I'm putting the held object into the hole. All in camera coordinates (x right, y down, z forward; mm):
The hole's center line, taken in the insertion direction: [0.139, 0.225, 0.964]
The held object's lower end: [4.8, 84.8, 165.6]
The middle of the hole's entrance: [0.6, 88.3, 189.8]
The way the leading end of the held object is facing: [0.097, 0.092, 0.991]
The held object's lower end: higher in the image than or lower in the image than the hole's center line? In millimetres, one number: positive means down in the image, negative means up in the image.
2.0
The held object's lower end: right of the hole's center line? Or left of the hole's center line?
Right
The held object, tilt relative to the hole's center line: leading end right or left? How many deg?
2° left
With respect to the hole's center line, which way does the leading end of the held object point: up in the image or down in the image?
Up
